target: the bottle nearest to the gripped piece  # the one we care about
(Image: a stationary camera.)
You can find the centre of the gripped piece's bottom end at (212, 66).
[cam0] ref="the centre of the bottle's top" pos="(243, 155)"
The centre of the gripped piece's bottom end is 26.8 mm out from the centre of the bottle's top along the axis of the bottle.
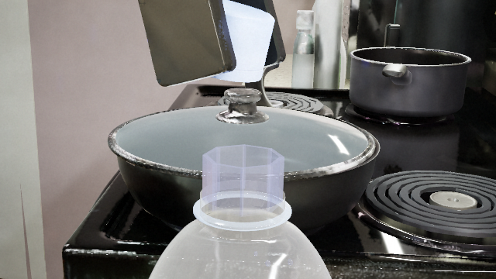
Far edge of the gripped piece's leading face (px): (213, 56)
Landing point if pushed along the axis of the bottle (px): (211, 152)
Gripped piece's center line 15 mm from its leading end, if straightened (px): (212, 15)
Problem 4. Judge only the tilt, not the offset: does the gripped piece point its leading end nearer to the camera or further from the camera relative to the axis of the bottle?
Further
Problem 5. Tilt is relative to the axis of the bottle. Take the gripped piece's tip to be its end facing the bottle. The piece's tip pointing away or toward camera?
away
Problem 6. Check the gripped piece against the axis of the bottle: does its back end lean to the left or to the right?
Right
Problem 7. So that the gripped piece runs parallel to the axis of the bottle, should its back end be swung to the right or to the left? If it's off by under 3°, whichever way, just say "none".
Left
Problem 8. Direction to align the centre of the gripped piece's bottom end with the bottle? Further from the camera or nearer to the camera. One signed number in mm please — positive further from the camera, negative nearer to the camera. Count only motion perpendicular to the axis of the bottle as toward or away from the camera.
-2.6
